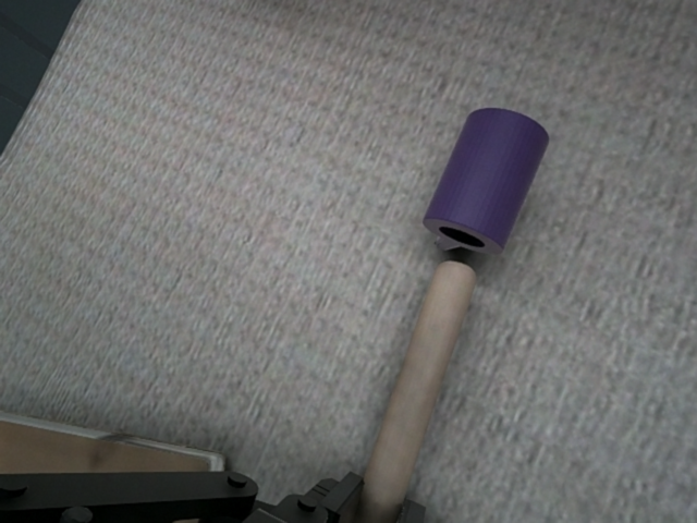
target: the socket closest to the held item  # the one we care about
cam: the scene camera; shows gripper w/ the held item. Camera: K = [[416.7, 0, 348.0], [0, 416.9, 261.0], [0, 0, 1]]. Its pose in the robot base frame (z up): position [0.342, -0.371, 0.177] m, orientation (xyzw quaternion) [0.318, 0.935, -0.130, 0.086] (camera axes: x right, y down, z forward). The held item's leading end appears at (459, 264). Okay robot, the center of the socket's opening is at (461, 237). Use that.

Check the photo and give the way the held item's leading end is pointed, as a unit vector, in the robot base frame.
[-0.83, -0.56, -0.02]
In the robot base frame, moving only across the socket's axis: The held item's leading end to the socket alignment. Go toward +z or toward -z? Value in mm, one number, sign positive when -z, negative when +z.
-8.7
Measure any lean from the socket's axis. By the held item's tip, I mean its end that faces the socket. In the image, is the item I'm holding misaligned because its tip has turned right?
No
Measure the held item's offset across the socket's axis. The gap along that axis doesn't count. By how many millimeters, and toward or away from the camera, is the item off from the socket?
8.5 mm away from the camera.
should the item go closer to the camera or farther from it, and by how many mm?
closer to the camera, 8.5 mm
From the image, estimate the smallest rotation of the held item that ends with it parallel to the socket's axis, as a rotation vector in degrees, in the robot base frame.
[-1, 1, -5]
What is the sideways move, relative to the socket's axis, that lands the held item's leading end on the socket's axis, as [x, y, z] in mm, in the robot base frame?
[1.2, -2.1, 8.7]
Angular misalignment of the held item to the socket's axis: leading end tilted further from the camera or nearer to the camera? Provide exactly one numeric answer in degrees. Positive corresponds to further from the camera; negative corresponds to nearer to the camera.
1
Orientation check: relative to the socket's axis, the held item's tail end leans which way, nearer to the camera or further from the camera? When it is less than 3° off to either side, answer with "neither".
neither
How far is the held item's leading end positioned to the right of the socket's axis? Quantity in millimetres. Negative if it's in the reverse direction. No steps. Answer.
3.0
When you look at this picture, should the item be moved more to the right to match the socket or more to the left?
left
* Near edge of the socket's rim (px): (463, 231)
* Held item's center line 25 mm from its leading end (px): (438, 331)
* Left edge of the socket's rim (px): (438, 228)
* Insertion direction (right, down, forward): [0.41, -0.91, 0.08]
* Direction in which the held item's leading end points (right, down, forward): [0.33, -0.94, 0.12]
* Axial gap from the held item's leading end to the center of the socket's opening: 7.7 mm
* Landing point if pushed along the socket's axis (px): (467, 245)
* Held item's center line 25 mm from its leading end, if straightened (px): (432, 328)
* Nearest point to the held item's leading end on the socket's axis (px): (452, 257)
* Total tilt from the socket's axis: 5°
